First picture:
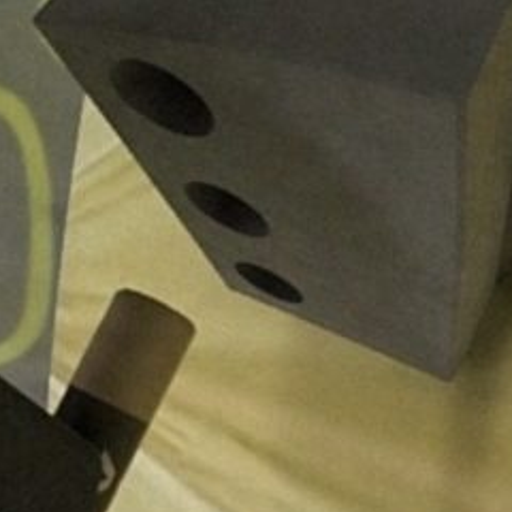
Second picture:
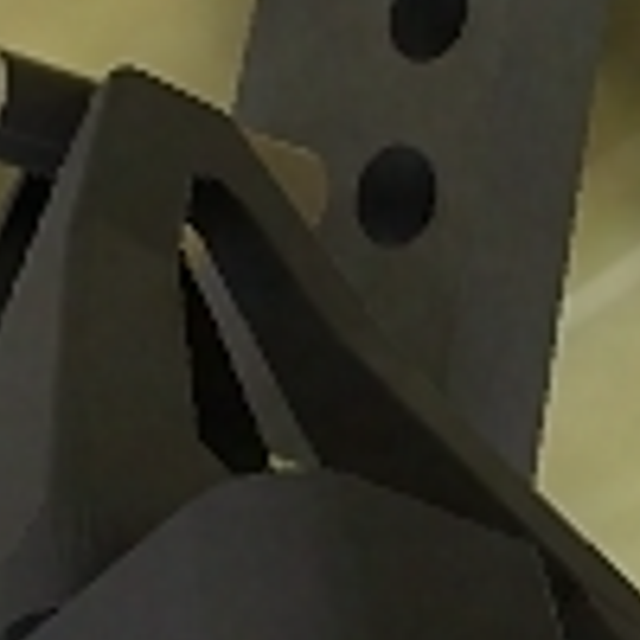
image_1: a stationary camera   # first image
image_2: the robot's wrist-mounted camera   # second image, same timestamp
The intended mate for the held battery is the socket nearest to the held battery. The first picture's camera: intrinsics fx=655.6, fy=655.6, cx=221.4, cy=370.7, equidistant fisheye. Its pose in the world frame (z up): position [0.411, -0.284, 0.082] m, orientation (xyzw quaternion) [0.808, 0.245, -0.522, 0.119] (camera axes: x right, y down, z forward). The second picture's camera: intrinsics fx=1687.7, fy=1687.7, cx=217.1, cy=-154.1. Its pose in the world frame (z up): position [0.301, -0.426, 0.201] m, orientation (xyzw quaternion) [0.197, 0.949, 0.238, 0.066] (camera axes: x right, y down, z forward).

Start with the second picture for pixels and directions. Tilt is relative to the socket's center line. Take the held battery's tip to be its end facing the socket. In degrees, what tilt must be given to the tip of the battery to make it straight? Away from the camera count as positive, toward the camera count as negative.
+2°

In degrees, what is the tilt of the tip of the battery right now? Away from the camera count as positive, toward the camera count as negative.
-2°

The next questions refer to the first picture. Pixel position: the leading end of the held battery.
(158, 308)

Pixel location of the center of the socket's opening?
(226, 210)

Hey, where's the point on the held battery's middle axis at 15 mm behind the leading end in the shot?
(98, 426)

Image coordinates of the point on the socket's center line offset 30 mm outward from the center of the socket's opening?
(103, 424)

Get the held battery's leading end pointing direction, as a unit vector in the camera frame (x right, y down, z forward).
[0.44, -0.89, 0.12]

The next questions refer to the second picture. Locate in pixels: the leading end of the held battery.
(296, 197)

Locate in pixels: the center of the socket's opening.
(395, 195)

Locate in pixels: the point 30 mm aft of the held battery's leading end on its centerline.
(85, 131)

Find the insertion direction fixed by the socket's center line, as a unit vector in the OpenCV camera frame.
[0.70, 0.32, 0.64]

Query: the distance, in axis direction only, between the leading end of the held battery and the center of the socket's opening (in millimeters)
15.3 mm

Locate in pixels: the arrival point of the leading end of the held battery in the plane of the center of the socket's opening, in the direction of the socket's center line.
(386, 222)

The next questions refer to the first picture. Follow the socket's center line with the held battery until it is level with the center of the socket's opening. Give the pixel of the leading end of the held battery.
(223, 198)
